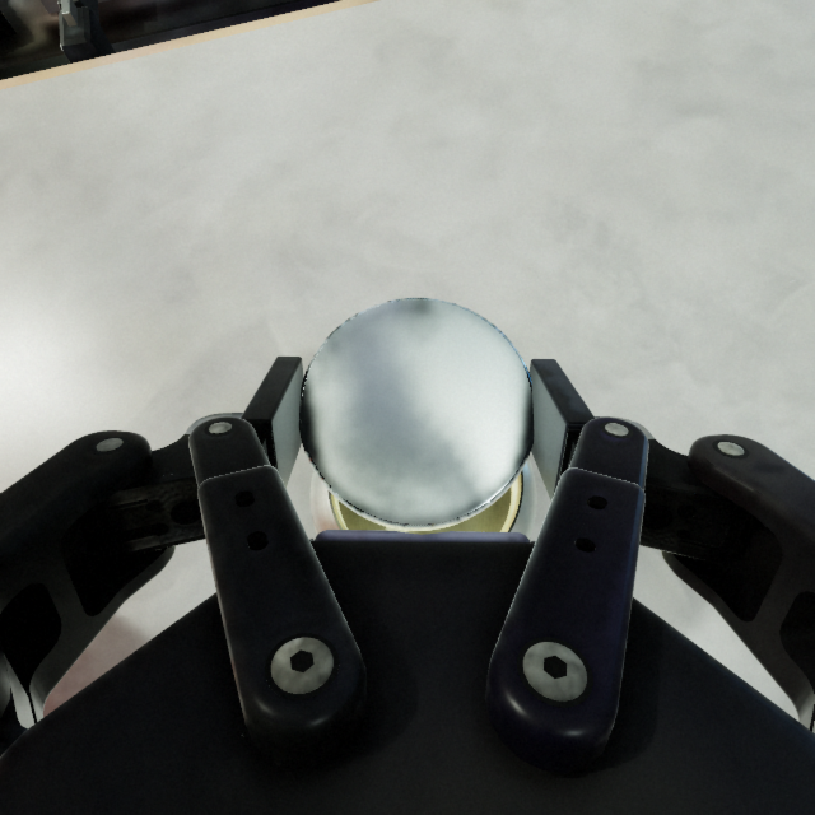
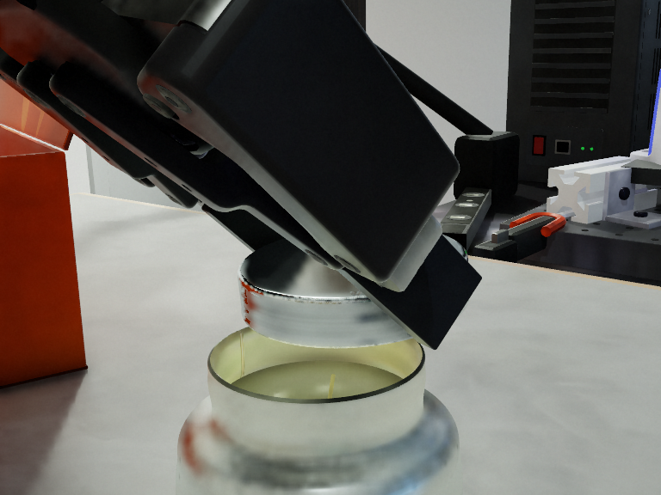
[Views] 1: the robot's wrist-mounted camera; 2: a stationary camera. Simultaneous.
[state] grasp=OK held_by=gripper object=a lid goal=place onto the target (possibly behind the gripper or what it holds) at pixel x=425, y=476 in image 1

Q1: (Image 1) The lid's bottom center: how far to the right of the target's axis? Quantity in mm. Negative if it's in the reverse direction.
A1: -2.6
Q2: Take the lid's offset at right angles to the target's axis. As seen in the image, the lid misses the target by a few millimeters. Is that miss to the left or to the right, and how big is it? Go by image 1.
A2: To the left, 2.6 mm
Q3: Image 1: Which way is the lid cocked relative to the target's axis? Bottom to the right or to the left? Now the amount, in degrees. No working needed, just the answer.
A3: 0°
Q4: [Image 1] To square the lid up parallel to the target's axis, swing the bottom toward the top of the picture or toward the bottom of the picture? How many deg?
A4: 4° down
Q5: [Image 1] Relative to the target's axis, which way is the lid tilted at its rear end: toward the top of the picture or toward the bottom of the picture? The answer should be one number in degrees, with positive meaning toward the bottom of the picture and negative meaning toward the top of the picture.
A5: +4
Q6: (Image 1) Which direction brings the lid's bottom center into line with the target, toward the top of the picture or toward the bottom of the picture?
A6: down
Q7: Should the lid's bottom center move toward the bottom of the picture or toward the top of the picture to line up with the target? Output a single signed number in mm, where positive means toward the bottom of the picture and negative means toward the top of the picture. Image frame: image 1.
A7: +14.9
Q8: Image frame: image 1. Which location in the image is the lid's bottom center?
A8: (416, 417)
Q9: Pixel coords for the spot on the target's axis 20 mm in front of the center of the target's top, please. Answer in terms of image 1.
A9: (427, 461)
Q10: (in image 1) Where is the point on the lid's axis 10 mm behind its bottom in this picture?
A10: (417, 408)
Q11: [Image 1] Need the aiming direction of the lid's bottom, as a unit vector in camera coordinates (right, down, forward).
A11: [0.00, 0.25, 0.97]
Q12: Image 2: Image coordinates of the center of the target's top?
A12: (316, 352)
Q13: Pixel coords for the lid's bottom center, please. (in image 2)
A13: (354, 300)
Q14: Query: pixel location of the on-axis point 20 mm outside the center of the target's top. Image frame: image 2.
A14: (314, 282)
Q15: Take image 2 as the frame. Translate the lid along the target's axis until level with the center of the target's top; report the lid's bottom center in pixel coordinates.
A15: (355, 337)
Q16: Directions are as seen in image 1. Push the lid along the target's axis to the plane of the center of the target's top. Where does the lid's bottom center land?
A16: (416, 428)
